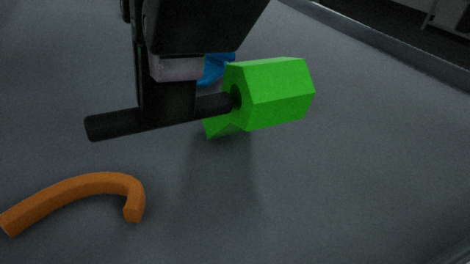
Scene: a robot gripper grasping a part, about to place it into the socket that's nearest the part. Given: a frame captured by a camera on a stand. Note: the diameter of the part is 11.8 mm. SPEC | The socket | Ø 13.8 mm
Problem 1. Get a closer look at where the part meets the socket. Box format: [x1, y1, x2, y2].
[180, 50, 280, 150]
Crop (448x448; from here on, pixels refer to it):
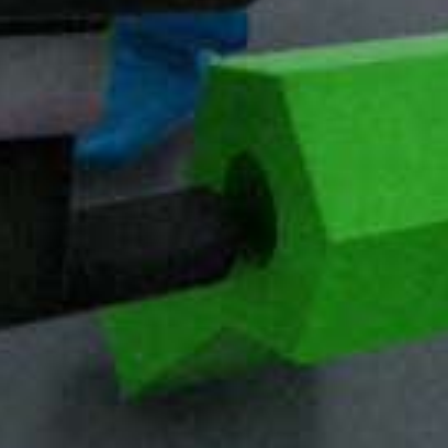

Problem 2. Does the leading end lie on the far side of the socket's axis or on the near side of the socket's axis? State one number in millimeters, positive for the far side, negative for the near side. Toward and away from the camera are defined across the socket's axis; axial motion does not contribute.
1

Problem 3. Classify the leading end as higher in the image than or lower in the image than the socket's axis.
lower

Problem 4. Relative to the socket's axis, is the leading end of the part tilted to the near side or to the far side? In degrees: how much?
0°

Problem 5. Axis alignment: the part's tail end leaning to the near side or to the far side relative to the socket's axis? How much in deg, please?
0°

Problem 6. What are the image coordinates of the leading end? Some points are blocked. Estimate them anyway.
(221, 231)

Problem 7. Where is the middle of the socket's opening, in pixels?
(249, 210)

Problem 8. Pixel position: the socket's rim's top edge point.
(238, 150)

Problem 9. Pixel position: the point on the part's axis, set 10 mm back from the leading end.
(142, 246)

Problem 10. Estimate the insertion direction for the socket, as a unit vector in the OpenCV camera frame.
[0.90, -0.21, 0.40]

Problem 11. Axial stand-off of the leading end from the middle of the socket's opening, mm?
3 mm

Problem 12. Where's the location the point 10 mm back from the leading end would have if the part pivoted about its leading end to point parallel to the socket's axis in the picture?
(141, 245)

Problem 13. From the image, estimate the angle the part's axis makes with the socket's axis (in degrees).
1°
